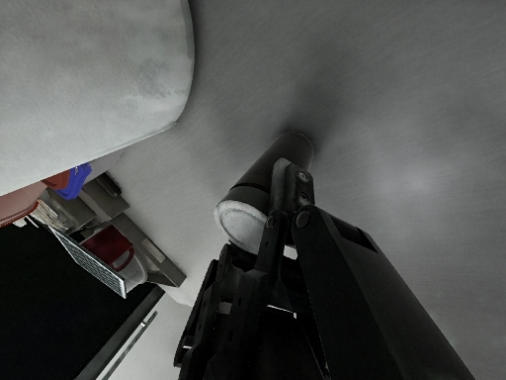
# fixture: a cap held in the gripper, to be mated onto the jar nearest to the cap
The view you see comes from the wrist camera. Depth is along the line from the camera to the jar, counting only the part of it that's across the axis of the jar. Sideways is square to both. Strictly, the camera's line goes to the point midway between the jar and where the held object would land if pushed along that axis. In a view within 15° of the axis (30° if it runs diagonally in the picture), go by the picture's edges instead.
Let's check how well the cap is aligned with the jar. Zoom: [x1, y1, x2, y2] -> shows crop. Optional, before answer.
[190, 140, 310, 260]
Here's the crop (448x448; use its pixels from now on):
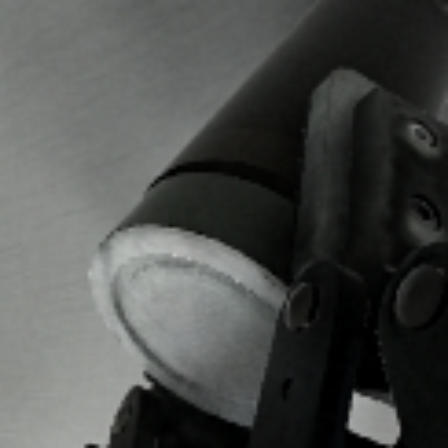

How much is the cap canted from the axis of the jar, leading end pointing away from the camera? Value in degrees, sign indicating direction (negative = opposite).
-4

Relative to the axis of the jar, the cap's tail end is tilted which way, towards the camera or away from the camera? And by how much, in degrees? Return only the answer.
away, 4°

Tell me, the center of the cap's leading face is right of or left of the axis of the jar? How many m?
0.000 m

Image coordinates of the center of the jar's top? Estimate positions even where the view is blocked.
[247, 267]

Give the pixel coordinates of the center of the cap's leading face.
[244, 277]

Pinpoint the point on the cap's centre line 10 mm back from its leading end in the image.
[214, 324]

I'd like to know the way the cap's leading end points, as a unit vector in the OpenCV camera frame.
[0.45, -0.59, 0.68]

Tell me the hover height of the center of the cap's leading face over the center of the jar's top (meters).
0.002 m

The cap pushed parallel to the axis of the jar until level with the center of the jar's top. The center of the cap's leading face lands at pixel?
[248, 270]

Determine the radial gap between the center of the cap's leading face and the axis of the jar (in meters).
0.001 m
